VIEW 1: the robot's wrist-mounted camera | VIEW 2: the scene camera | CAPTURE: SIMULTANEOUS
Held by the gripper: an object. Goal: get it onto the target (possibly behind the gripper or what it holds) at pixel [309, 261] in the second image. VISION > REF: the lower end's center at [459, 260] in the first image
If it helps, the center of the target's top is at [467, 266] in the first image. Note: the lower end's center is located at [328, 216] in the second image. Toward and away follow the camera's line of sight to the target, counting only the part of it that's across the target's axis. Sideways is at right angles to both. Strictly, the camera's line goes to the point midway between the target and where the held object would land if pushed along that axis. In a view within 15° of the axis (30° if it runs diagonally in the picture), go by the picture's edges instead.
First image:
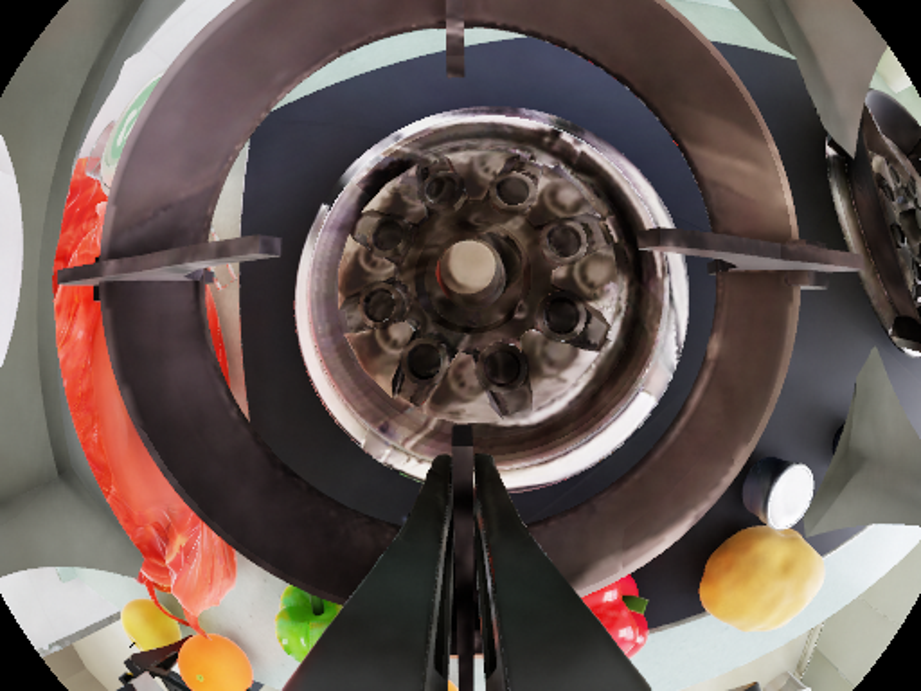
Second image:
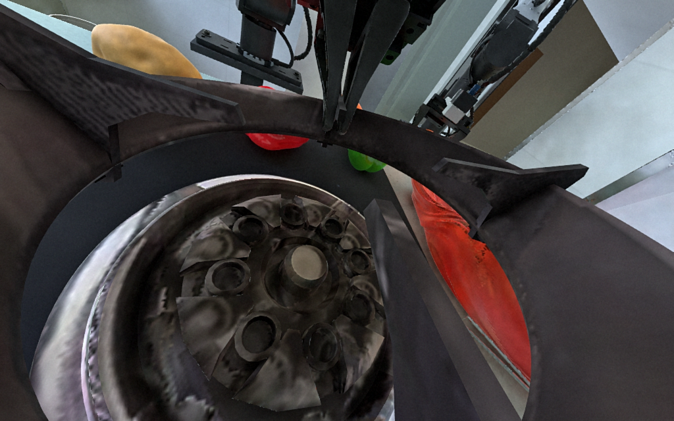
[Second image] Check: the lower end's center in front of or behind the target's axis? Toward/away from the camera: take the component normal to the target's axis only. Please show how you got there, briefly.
The second image: lower end at [328, 216], target at [309, 261]
The first image: lower end at [459, 260], target at [467, 266]
Let g be the gap along the axis, d the offset away from the second image's camera, and s the offset to the right in the second image
s ≈ -6.6 mm
In the second image it looks 26.7 mm out along the axis: 0.54 g + 0.84 d + 0.04 s = 26.7
In the first image it looks 3.3 mm out along the axis: 0.31 g - 0.59 d + 0.75 s = 3.3
Solving: g = 39.4 mm, d = 6.7 mm
Answer: Behind

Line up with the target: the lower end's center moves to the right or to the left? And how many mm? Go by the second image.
6.6 mm right

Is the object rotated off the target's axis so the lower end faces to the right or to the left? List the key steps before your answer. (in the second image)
Lower end at [328, 216]
50 mm back along its center line: [355, 132]
If it were straight, that would be at [374, 145]
The difference has a component of 23.7 px to the left
At about 2.3 px/mm, that's 23.7 / 2.3 = 10.3 mm
Its rear end leans asin(10.3 / 50) = 12° that way, so its lower end points to the right
Answer: Right

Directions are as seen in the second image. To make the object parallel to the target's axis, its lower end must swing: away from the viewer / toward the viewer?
Away
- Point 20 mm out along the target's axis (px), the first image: [460, 253]
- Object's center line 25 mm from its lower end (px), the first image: [459, 247]
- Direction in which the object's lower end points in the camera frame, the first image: [0.00, -0.09, 1.00]
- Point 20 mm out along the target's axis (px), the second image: [320, 247]
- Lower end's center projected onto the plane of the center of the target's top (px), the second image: [306, 249]
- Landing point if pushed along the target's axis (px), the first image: [473, 285]

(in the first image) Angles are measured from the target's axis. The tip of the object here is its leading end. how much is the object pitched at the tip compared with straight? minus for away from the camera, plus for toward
-12°

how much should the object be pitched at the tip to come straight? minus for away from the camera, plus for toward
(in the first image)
+12°
